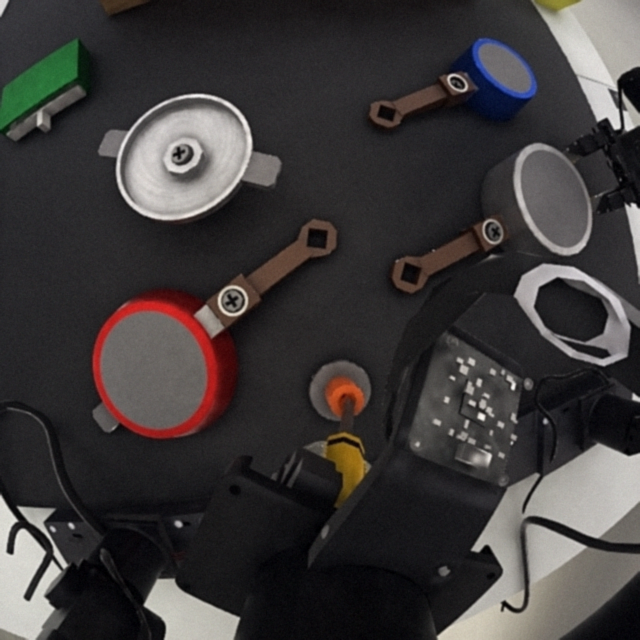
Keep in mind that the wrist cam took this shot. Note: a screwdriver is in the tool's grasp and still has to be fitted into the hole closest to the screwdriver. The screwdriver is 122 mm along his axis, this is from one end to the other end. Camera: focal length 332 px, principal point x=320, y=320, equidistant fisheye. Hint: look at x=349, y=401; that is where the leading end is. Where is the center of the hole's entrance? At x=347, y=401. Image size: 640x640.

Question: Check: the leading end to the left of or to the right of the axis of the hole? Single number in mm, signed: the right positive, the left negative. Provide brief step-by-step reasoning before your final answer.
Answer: Leading end at x=349, y=401, hole at x=347, y=401
Gap along the axis ≈ 1.9 mm
Pushed straight in, it lands at x=348, y=401
Its miss has a component of 1.9 px to the right
Scale that way ≈ 1.23 px/mm
Offset = 1.9 / 1.23 = 1.5 mm
Answer: 1.5
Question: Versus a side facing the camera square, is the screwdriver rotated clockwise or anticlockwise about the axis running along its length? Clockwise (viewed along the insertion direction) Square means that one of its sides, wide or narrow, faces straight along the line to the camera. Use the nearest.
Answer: Clockwise
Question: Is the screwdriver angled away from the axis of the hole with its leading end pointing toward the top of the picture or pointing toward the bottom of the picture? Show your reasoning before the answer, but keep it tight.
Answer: Leading end at x=349, y=401
50 mm back along its center line: x=345, y=436
If it were straight, that would be at x=363, y=422
The difference has a component of 13.8 px toward the bottom of the picture
At about 1.41 px/mm, that's 13.8 / 1.41 = 9.8 mm
Its tail end leans asin(9.8 / 50) = 11° that way, so its leading end points toward the top of the picture
Answer: Up
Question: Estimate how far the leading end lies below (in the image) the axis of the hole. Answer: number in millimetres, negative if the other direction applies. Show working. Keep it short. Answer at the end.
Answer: Leading end at x=349, y=401, hole at x=347, y=401
Gap along the axis ≈ 1.9 mm
Pushed straight in, it lands at x=348, y=401
Its miss has a component of 0.2 px toward the top of the picture
Scale that way ≈ 1.2 px/mm
Offset = 0.2 / 1.2 = 0.2 mm
Answer: -0.2
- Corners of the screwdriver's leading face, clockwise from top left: x=347, y=396, x=355, y=399, x=351, y=407, x=343, y=403
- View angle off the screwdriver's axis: 28°
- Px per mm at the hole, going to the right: 1.2
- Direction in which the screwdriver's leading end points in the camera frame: [0.14, -0.23, 0.96]
